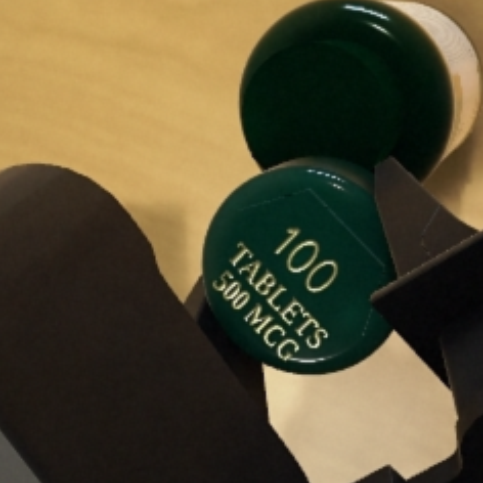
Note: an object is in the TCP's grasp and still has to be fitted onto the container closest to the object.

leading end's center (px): x=322, y=252
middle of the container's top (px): x=313, y=118
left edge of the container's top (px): x=240, y=116
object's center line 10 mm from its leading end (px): x=309, y=264
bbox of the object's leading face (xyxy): [229, 156, 418, 346]
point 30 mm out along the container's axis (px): x=268, y=135
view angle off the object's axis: 19 deg
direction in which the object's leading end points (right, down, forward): [0.24, -0.11, 0.96]
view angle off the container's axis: 16 deg
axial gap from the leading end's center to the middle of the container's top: 4.5 mm
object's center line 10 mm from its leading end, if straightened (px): x=309, y=264
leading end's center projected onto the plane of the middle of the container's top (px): x=327, y=247
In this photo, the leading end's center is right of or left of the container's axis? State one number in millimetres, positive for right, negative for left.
3.1
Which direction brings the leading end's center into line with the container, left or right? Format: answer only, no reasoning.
left
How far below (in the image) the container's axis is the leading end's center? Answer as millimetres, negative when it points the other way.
26.8
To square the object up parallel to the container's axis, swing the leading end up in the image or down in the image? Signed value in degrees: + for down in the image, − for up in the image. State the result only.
0
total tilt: 1 deg
